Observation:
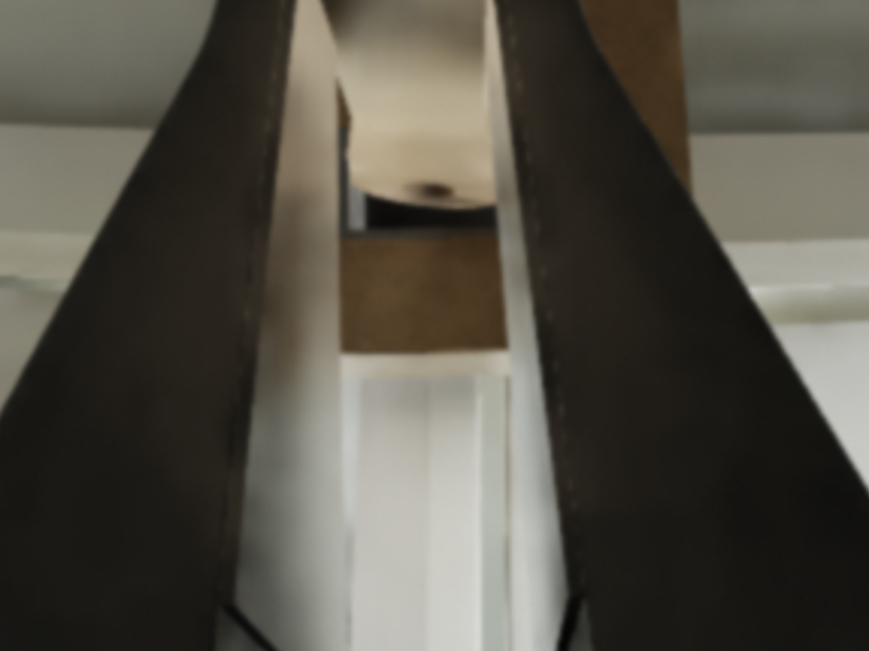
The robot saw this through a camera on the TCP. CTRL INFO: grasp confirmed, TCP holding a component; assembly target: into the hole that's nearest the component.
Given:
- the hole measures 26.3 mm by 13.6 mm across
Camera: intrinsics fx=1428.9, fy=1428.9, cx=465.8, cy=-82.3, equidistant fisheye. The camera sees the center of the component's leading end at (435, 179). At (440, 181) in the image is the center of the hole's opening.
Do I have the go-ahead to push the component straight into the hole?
No. Roll the component 6 degrees anticlockwise, as seen from its back end. Then slide it straight in.
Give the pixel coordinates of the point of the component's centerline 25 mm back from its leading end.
(427, 131)
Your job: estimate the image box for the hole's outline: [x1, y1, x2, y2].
[348, 132, 534, 229]
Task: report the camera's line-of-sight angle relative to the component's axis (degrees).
14
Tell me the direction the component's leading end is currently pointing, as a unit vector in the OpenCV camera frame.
[0.02, 0.41, 0.91]
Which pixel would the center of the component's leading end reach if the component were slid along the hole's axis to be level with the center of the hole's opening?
(436, 186)
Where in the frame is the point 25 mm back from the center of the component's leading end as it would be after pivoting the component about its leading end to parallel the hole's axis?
(429, 133)
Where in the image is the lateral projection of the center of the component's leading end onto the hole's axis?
(439, 173)
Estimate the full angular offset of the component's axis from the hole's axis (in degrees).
1
